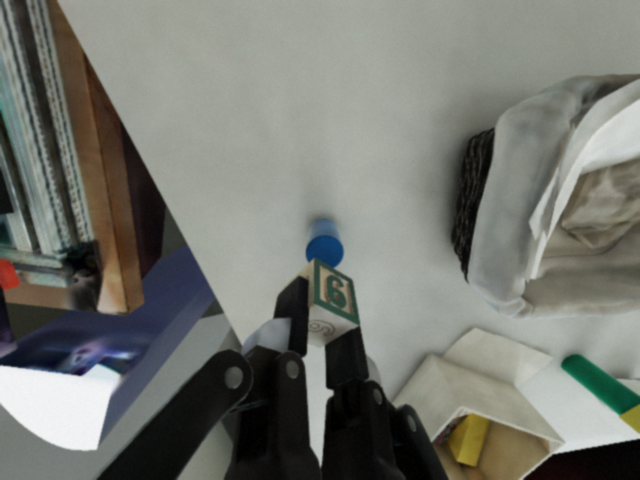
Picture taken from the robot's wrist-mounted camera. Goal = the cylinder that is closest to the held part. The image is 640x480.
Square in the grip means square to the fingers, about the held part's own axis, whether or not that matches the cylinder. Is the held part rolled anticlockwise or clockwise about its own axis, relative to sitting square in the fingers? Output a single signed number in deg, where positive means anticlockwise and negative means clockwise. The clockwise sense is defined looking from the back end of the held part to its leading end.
-0.7
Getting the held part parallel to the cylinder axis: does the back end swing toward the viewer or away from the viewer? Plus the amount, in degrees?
Toward, 19.9 degrees
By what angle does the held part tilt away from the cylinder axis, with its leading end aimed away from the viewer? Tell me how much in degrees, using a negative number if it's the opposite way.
-19.9
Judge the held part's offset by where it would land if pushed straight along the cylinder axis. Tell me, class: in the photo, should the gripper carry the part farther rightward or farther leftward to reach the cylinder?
It should carry it farther rightward.
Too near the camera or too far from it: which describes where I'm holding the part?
Too far from it.
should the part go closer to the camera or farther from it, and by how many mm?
closer to the camera, 5 mm
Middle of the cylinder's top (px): (324, 253)
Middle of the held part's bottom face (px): (318, 282)
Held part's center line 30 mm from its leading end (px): (318, 328)
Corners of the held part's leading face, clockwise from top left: (284, 285), (314, 256), (352, 279), (321, 303)
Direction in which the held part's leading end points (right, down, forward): [-0.01, -0.61, 0.79]
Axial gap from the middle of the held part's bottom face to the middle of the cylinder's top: 34 mm
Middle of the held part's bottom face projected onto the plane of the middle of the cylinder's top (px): (318, 260)
